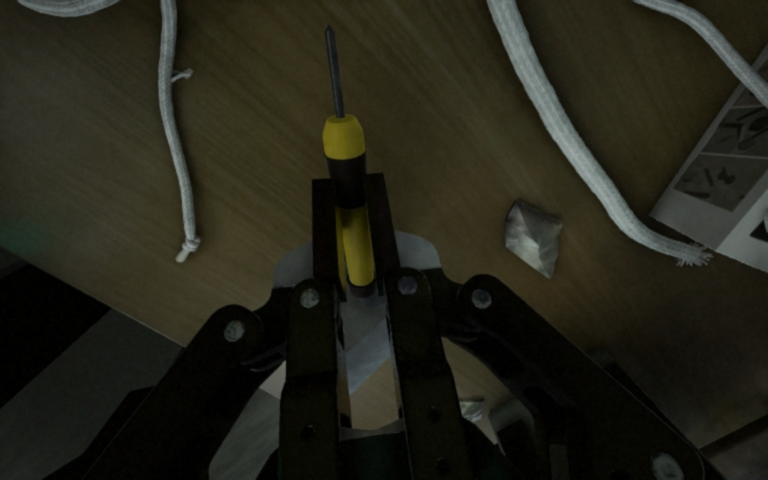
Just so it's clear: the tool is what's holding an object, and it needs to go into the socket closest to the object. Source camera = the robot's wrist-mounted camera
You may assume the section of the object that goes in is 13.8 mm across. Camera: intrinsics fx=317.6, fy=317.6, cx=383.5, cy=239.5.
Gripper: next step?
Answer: Swing the object's back end 6 deg left and 11 deg towards the camera, pivoting on its leading end. Shift the object 4.0 mm right and 1.3 mm away from the camera. Then push it straight in.
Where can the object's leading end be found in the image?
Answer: [363, 290]
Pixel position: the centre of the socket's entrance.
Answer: [373, 293]
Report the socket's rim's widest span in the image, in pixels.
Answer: 31 px
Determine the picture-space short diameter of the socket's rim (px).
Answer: 27 px
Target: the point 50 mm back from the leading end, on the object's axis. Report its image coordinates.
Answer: [351, 199]
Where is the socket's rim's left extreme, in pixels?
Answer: [358, 297]
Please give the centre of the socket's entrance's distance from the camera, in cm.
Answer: 15.8 cm
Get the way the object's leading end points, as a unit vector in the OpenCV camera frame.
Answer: [0.05, 0.78, 0.63]
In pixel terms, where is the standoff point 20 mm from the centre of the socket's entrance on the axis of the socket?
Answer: [367, 271]
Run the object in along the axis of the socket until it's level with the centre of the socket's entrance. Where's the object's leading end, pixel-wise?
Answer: [365, 297]
